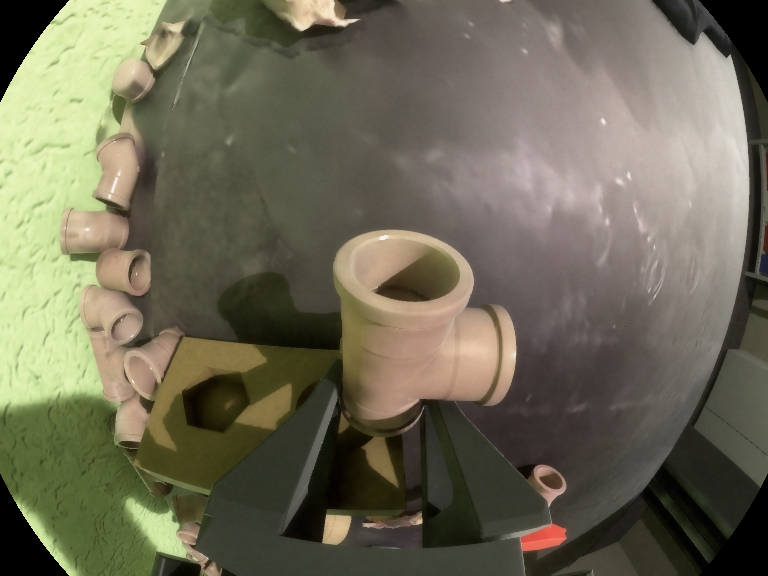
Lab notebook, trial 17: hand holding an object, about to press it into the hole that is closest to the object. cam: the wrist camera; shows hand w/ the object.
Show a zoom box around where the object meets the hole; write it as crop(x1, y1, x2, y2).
crop(220, 230, 540, 550)
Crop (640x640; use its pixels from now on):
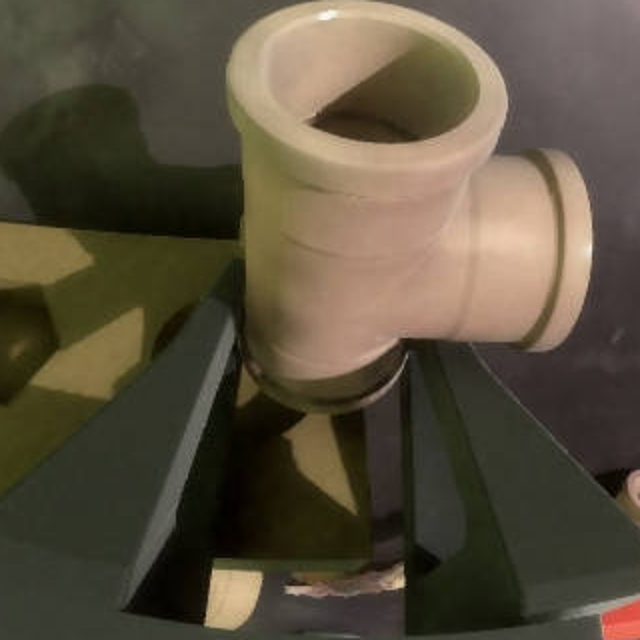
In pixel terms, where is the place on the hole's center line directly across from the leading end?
(233, 329)
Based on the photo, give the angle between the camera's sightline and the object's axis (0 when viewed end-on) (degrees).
29
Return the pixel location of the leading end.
(322, 338)
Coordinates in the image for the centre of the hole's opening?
(236, 363)
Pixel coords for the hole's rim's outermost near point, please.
(230, 444)
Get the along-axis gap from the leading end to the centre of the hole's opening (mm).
16.5
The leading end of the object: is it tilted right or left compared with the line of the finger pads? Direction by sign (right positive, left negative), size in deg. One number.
-2
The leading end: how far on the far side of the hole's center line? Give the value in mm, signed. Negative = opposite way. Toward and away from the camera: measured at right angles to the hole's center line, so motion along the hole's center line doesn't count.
-0.9
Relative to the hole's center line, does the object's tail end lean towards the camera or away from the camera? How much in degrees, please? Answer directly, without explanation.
0°
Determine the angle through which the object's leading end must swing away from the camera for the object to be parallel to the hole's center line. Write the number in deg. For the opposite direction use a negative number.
0
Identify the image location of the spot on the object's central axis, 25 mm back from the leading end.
(335, 270)
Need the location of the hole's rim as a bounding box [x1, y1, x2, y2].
[150, 290, 324, 444]
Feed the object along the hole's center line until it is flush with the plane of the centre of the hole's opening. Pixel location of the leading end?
(317, 370)
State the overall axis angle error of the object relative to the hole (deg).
0
